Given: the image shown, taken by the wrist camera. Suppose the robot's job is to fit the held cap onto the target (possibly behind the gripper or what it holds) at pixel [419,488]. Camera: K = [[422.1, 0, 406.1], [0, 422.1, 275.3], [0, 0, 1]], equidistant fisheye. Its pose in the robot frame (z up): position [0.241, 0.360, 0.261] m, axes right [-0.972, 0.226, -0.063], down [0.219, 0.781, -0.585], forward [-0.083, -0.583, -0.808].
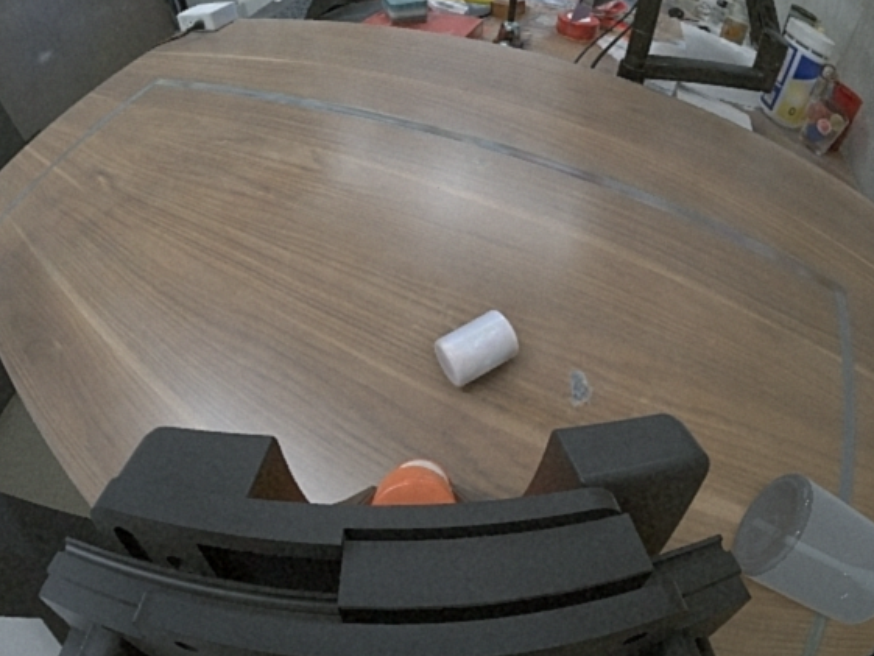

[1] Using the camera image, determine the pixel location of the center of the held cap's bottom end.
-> (414, 502)
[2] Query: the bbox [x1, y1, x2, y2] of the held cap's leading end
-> [374, 465, 453, 538]
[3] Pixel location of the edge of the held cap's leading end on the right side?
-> (453, 501)
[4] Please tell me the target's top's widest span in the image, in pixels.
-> 60 px
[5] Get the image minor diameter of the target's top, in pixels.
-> 57 px
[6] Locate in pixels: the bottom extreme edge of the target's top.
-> (419, 517)
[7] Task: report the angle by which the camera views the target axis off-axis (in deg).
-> 7 degrees
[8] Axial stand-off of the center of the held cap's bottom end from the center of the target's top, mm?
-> Unclear when looking along the axis: probably 4 to 22 mm. A look from the side would settle it.
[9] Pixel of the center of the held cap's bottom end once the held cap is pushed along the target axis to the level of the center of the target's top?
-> (415, 505)
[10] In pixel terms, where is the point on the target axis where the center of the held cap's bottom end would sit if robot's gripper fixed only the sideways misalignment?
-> (418, 484)
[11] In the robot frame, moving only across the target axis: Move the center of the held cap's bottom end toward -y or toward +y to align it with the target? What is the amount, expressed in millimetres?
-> -y, 6.2 mm
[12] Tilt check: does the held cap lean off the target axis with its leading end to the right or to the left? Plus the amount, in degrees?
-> Unclear from this view: probably between 21 degrees left and 20 degrees right. I'd look again from closer, or from another side.
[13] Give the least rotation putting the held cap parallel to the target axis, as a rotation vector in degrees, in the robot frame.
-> [19, -2, 0]
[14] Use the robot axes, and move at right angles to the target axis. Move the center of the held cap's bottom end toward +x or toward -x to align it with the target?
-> -x
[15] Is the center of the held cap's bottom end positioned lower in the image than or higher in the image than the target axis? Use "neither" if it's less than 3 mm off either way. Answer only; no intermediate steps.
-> Lower
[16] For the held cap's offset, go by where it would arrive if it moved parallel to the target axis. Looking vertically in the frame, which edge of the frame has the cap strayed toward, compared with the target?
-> The bottom edge
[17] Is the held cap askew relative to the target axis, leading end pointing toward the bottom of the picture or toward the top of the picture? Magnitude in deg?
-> Can't tell exactly from this view: probably between 34 degrees up and 7 degrees down. A closer look or another angle would help.
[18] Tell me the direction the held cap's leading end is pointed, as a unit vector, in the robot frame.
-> [-0.03, -0.33, -0.94]
